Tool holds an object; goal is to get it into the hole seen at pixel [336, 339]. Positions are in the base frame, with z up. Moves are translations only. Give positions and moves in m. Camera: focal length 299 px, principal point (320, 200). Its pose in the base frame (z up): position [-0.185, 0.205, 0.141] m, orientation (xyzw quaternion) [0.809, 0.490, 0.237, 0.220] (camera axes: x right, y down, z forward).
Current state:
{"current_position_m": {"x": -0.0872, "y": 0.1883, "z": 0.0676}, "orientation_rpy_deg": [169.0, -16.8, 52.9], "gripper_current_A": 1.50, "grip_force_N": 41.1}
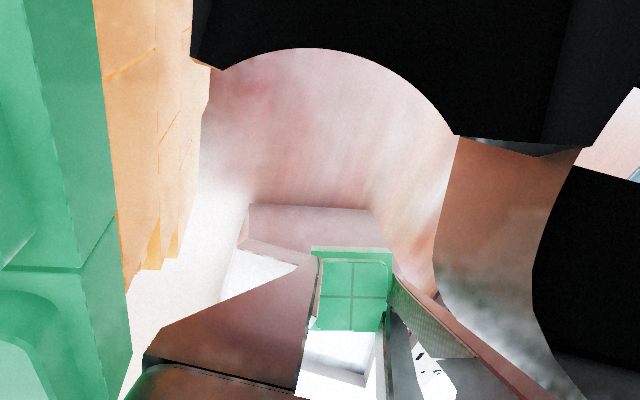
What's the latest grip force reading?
41.1 N

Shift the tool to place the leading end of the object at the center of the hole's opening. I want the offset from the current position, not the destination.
{"x": 0.0197, "y": -0.0156, "z": 0.0098}
